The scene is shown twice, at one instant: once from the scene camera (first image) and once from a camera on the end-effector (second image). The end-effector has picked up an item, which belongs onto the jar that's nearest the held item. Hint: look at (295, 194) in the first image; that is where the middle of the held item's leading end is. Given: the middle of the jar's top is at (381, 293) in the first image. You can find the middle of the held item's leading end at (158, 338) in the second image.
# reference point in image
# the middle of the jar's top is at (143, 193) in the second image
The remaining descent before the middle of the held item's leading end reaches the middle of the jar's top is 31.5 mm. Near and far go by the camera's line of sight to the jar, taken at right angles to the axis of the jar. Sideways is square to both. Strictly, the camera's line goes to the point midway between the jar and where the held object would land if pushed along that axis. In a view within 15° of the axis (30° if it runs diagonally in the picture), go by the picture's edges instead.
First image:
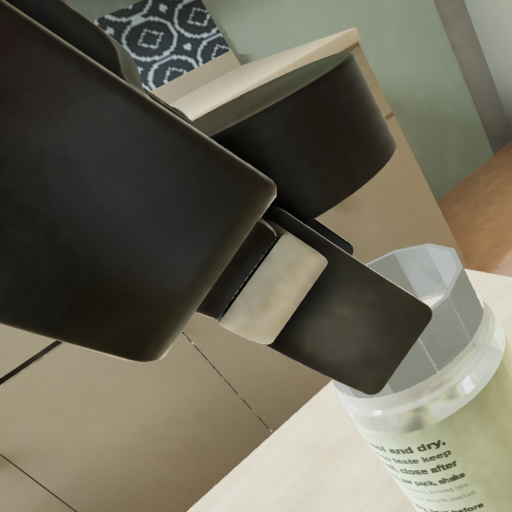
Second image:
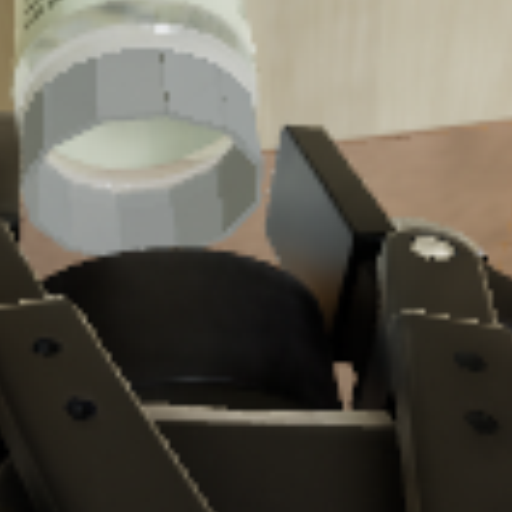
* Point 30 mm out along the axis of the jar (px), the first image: (318, 187)
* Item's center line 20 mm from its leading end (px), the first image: (240, 105)
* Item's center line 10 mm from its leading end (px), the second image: (164, 400)
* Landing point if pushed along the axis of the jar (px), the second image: (142, 174)
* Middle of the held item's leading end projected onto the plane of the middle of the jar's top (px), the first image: (364, 306)
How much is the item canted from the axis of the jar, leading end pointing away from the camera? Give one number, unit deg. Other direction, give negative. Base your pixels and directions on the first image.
-0.4
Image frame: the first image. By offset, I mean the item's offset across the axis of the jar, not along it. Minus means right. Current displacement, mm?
5.1 mm
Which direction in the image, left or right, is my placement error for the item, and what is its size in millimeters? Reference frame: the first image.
Left, 5.1 mm
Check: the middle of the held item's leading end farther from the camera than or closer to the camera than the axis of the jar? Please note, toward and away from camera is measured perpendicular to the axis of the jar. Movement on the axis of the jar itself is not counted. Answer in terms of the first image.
Closer
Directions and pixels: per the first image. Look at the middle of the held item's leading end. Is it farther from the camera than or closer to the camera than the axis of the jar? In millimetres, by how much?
Closer, 1.5 mm
